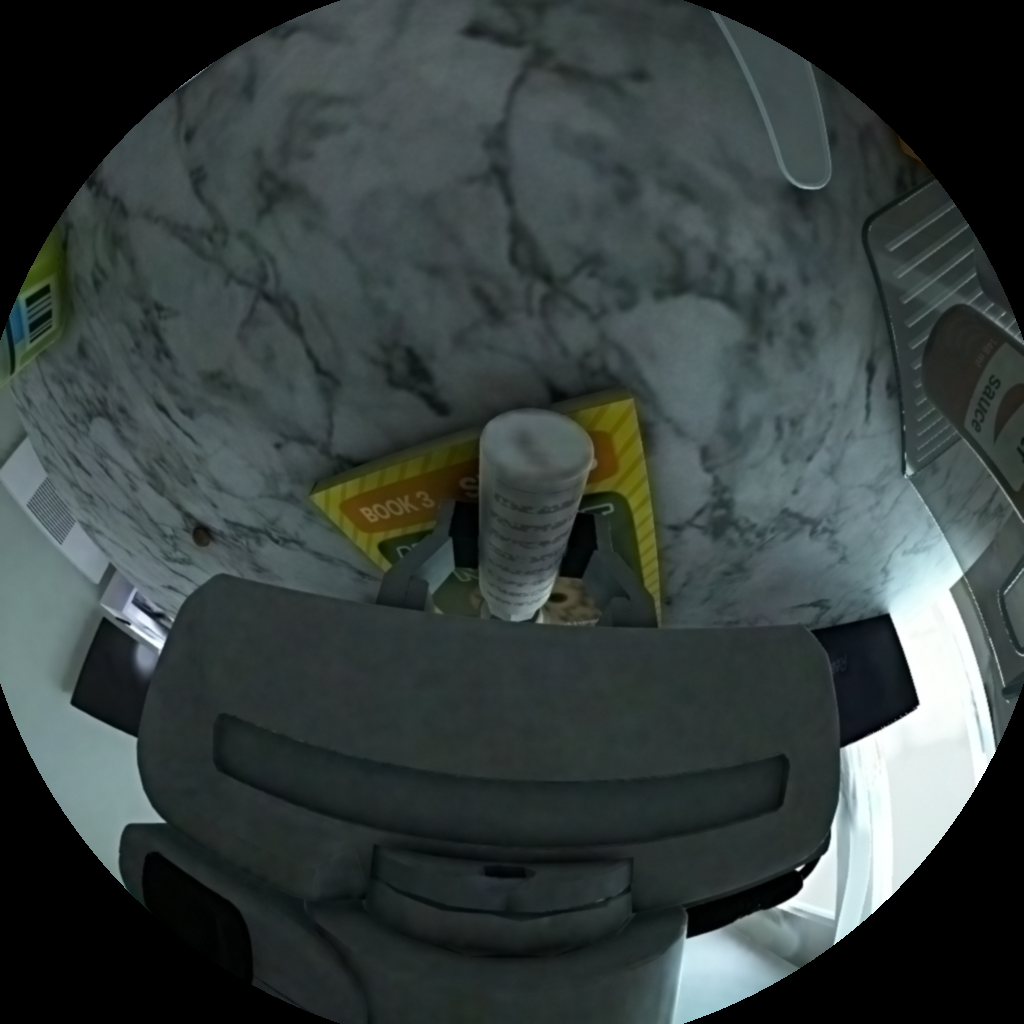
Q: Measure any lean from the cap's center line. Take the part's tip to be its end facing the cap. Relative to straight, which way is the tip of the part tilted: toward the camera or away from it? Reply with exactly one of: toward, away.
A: away
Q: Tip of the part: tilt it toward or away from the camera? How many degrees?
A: Toward, 9°
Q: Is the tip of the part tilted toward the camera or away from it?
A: away
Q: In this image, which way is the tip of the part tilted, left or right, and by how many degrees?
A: Left, 13 degrees
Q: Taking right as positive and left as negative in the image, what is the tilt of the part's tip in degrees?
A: -13°
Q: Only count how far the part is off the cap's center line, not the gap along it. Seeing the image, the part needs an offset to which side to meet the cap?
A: The left
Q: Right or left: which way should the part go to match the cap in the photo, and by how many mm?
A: Left, 4 mm
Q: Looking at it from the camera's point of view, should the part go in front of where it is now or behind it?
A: behind
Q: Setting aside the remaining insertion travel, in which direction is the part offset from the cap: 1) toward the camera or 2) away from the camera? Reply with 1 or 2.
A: 1
